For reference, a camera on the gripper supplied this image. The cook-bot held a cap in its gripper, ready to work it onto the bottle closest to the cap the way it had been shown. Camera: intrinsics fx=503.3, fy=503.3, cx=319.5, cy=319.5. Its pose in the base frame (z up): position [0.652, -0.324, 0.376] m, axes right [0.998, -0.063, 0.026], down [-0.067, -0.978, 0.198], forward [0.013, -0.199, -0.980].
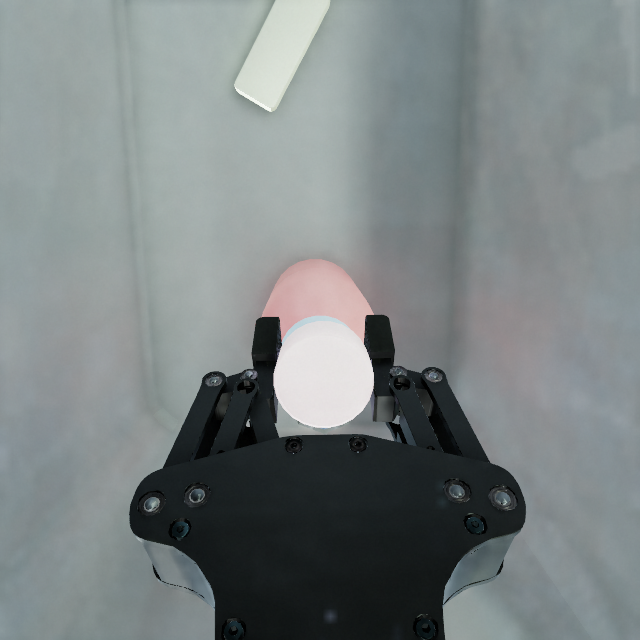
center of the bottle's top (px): x=323, y=399
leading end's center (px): x=323, y=365
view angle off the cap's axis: 17°
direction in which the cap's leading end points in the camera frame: [0.00, -0.20, 0.98]
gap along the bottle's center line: 3.3 mm
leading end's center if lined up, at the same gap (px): x=324, y=403

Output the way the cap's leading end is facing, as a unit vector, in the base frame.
[0.02, 0.00, -1.00]

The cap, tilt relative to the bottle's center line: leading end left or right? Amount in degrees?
right, 1°

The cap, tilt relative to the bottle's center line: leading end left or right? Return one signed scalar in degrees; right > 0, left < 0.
1

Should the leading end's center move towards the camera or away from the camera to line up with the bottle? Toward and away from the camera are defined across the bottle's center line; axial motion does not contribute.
away

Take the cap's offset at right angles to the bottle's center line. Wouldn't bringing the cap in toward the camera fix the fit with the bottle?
No

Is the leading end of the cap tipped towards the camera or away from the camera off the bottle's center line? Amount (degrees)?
0°

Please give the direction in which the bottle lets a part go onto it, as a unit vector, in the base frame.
[0.00, 0.00, -1.00]

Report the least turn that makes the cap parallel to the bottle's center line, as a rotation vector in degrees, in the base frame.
[0, 1, 0]
